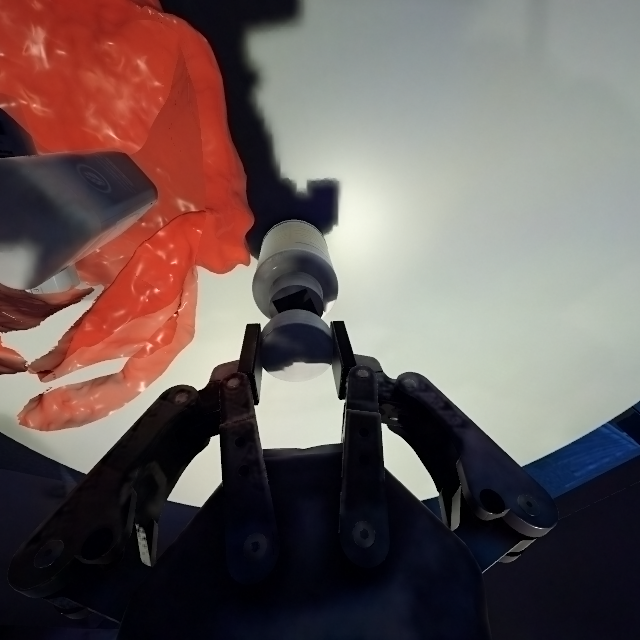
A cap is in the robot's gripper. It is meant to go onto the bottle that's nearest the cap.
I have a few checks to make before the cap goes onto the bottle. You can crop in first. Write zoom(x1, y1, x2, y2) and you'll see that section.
zoom(220, 250, 360, 390)
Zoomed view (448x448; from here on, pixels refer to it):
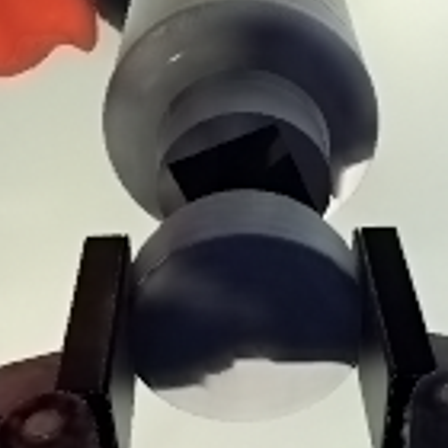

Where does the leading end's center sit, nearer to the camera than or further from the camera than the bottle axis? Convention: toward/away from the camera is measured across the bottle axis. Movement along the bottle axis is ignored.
Further

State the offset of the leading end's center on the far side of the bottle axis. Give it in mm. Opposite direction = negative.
9.9

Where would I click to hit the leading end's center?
(244, 278)

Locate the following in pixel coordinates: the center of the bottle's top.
(244, 190)

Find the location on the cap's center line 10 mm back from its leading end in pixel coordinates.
(246, 314)

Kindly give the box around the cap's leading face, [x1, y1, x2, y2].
[140, 190, 347, 356]

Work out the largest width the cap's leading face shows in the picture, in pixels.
207 px

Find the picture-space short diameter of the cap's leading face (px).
165 px

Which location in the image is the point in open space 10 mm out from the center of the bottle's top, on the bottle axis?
(245, 221)

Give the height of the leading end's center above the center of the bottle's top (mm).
13.2 mm

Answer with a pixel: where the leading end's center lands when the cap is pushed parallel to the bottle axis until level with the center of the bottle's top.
(243, 235)

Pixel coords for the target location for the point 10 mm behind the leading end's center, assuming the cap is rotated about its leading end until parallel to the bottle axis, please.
(245, 315)

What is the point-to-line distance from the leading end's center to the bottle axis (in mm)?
10.0 mm
